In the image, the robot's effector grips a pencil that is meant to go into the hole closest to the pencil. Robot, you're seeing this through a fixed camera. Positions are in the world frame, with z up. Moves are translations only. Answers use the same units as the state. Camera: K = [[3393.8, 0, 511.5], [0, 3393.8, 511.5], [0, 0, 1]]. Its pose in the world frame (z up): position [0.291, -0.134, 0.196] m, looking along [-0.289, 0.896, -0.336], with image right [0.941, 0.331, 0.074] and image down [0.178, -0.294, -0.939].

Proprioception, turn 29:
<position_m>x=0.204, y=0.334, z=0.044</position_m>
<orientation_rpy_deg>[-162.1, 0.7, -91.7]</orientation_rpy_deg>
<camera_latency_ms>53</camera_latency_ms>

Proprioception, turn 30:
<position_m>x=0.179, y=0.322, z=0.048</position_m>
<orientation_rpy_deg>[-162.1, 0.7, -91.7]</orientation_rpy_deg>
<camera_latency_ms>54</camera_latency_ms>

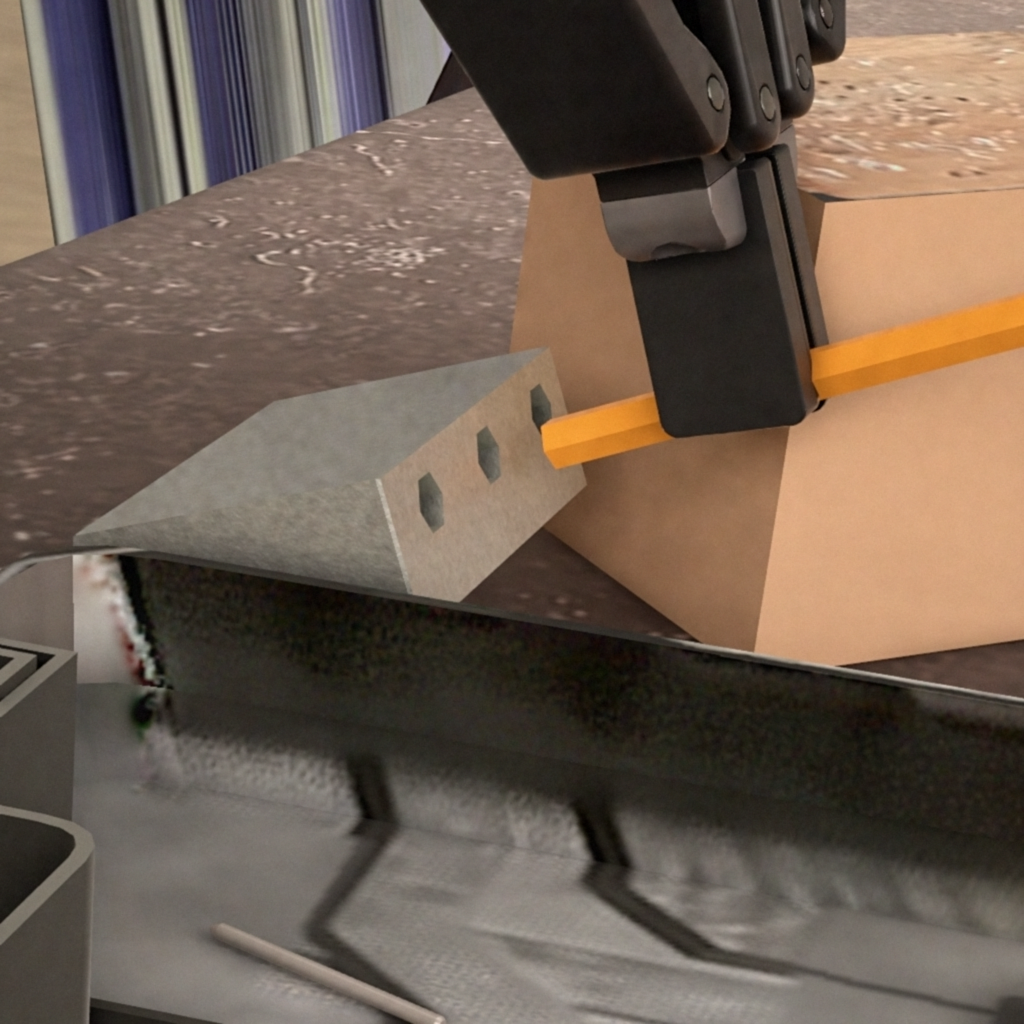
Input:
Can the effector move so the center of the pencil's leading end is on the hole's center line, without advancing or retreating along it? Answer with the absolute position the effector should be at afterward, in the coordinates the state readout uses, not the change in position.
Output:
x=0.178, y=0.314, z=0.050
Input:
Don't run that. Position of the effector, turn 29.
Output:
x=0.204, y=0.334, z=0.044
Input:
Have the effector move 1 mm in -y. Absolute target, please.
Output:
x=0.179, y=0.321, z=0.048
